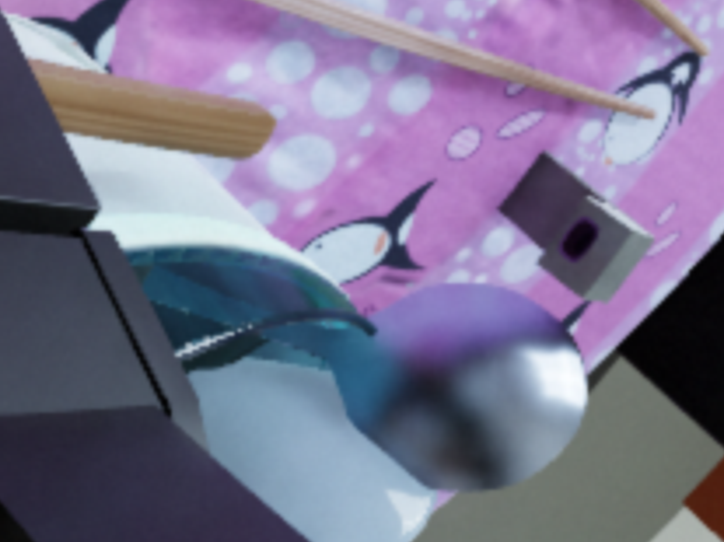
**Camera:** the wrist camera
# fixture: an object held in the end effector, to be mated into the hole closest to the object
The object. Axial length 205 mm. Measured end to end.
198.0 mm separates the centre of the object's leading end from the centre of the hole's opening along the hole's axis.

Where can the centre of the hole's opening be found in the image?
[579, 239]
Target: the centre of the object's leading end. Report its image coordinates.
[261, 133]
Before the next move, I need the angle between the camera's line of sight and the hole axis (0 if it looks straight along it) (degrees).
18°
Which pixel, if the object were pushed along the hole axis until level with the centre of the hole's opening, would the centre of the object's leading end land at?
[585, 239]
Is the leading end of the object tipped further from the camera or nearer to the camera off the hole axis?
Nearer
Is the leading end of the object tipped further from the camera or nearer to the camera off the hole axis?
Nearer
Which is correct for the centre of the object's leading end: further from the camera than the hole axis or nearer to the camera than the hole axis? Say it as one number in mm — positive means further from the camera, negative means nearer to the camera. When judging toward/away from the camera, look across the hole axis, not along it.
-2.2
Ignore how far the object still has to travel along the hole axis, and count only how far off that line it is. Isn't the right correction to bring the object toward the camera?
No
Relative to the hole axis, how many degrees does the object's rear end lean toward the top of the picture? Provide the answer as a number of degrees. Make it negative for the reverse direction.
-6
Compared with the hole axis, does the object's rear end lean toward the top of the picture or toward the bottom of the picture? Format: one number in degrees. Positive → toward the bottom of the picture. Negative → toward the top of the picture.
6
